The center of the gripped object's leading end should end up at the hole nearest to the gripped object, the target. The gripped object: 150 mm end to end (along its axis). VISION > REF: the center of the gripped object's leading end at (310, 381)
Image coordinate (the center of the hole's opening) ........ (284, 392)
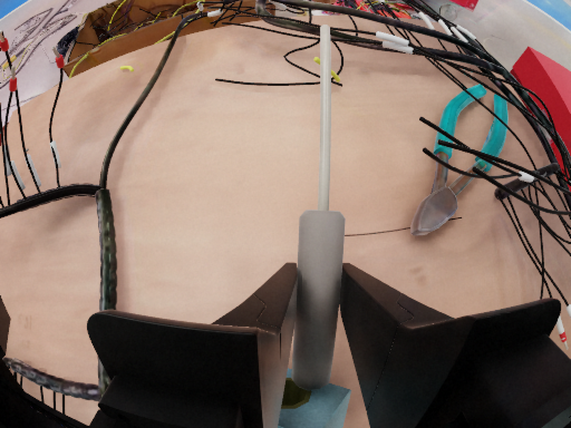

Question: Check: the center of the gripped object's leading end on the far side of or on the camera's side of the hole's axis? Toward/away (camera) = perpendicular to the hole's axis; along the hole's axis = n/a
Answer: Far side
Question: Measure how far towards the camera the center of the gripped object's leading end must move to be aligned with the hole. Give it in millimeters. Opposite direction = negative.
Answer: +8.2
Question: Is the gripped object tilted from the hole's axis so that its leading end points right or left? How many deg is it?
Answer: Right, 1 deg
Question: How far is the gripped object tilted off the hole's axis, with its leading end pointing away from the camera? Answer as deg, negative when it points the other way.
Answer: +1
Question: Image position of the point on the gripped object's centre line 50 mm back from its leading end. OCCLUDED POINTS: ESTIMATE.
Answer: (319, 273)
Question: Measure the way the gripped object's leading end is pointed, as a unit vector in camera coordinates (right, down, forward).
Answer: [-0.04, 1.00, 0.05]
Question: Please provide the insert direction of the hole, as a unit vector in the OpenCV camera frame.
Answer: [-0.05, 1.00, 0.04]
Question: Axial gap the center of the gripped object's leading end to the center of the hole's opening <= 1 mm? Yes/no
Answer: Yes
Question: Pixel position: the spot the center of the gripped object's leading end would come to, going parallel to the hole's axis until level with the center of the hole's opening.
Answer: (310, 382)
